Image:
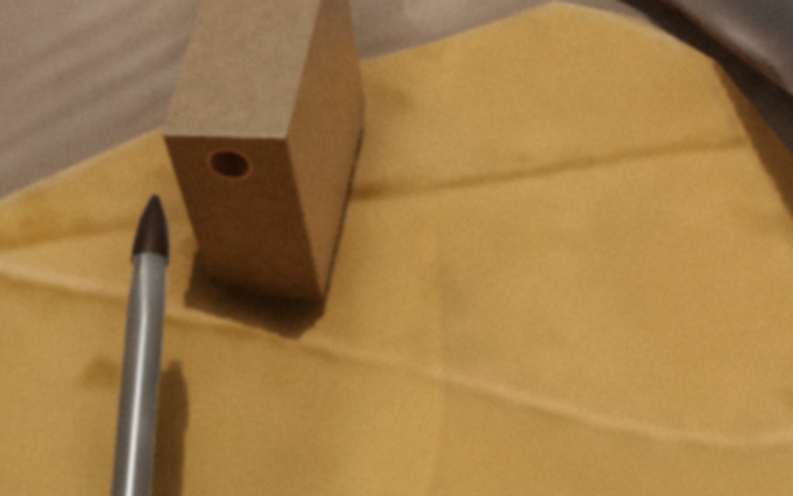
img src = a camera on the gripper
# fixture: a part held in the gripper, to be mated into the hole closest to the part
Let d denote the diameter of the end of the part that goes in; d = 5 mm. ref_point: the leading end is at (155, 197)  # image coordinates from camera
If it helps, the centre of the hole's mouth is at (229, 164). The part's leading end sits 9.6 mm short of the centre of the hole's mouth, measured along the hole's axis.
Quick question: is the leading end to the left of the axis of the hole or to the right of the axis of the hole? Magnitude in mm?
8.6 mm left
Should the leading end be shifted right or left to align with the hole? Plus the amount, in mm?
8.6 mm right
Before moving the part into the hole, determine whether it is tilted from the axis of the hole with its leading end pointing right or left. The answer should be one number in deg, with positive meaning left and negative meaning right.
9.9
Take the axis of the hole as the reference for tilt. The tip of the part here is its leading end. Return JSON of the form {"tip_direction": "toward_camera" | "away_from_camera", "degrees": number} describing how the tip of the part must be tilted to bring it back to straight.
{"tip_direction": "away_from_camera", "degrees": 4.1}
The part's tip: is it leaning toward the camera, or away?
toward
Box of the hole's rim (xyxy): [209, 150, 249, 177]
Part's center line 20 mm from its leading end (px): (144, 328)
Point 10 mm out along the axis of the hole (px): (214, 221)
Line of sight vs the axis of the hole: 51.9 degrees
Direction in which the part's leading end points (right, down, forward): [0.08, -0.91, 0.40]
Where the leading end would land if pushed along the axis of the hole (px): (171, 143)
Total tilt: 10.8 degrees
